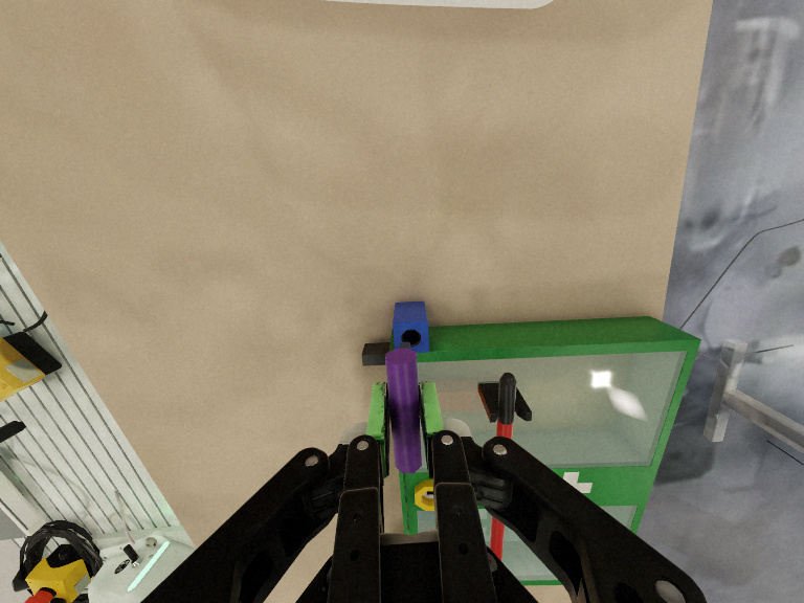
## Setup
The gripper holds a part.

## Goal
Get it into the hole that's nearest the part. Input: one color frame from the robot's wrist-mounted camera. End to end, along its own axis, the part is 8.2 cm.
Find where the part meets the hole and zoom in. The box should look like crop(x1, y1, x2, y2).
crop(340, 280, 450, 390)
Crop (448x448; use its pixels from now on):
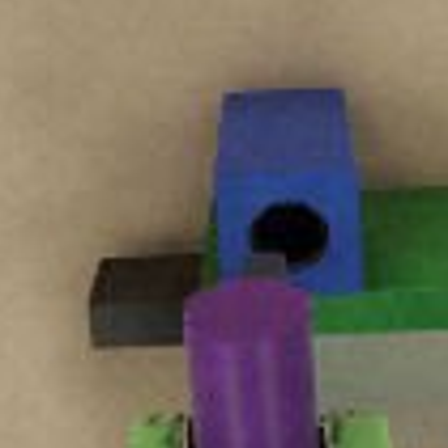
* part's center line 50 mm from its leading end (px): [264, 424]
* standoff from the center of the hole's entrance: 7.4 mm
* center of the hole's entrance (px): [289, 237]
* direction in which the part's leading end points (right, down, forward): [0.01, -0.32, 0.95]

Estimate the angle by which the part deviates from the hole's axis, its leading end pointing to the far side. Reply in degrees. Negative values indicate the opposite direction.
0

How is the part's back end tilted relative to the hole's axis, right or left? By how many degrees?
0°
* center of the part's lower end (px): [265, 266]
